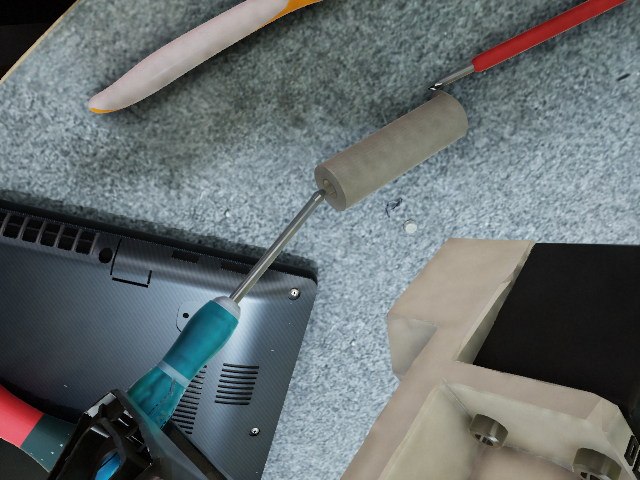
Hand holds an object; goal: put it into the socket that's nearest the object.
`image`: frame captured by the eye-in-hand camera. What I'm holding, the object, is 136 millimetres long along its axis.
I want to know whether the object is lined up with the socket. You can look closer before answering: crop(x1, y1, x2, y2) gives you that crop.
crop(240, 130, 350, 240)
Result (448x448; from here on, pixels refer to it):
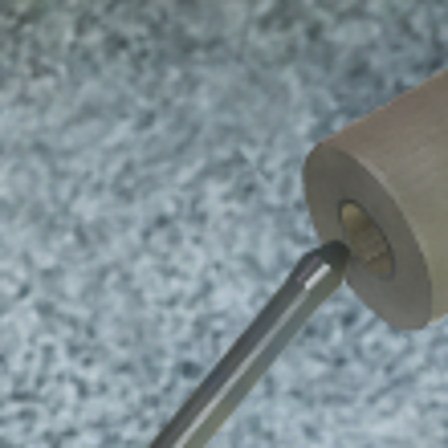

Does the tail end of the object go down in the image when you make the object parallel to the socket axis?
no

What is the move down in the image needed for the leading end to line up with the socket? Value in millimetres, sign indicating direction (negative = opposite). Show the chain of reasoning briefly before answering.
Leading end at (341, 246), socket at (366, 239)
Gap along the axis ≈ 2.4 mm
Pushed straight in, it lands at (362, 233)
Its miss has a component of 7.5 px up in the image
Scale that way ≈ 11.42 px/mm
Offset = 7.5 / 11.42 = 0.7 mm
Final answer: 0.7

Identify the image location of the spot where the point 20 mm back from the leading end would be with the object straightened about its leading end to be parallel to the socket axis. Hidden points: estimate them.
(154, 359)

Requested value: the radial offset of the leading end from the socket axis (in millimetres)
0.7 mm
